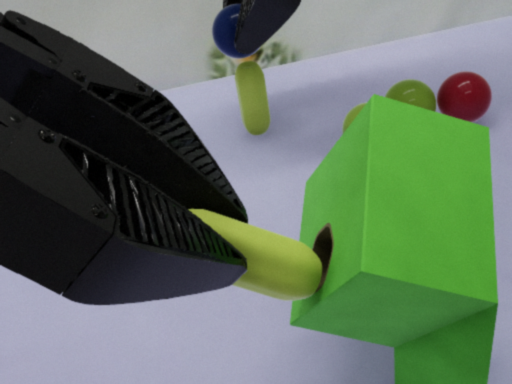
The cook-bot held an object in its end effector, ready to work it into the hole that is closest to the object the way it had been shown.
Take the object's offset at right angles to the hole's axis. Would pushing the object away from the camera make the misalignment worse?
No
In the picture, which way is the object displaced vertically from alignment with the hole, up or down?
Down
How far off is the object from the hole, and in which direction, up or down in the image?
7 mm down
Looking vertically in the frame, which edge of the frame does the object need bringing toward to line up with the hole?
The top edge
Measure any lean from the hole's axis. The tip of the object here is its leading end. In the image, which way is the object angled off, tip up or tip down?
Tip down
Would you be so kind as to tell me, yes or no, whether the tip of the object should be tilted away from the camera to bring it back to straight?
No
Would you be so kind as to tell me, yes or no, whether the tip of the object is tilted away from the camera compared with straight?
Yes
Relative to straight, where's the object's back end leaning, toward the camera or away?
It's leaning toward the camera.
